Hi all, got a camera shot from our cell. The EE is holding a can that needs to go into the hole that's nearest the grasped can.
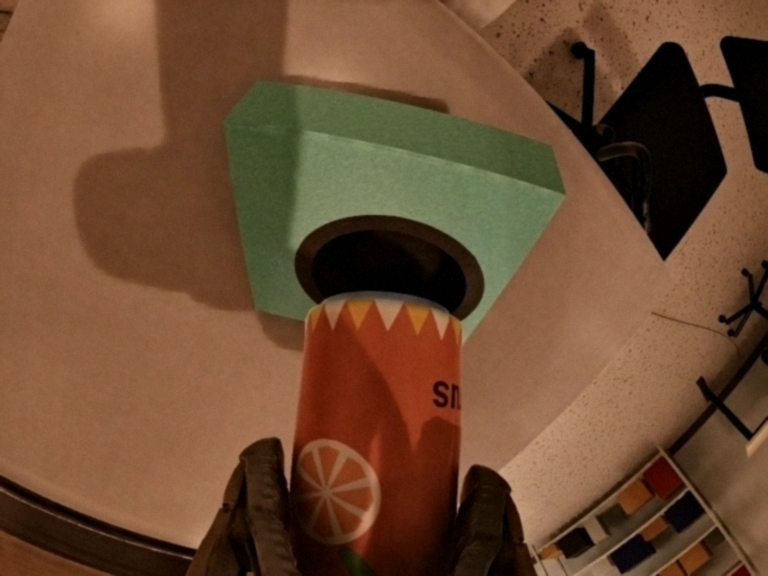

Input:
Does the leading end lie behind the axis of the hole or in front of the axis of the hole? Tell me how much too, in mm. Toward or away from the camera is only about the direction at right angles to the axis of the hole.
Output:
behind, 5 mm
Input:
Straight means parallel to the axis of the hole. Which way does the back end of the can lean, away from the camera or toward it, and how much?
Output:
Away from the camera, 14.6 degrees.
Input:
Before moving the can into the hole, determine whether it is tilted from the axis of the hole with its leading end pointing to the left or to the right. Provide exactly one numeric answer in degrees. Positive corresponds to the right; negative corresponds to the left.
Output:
-5.8
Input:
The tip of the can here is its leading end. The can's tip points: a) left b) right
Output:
a
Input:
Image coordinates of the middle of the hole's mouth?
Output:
[387, 285]
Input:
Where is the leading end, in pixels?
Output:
[384, 311]
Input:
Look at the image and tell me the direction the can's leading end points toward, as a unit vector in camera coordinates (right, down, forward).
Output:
[0.06, -0.93, 0.35]
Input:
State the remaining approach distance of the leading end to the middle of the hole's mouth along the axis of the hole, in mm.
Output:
11 mm
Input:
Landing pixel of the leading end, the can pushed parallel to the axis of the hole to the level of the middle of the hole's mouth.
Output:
[388, 292]
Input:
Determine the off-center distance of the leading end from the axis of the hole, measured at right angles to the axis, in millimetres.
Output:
5 mm
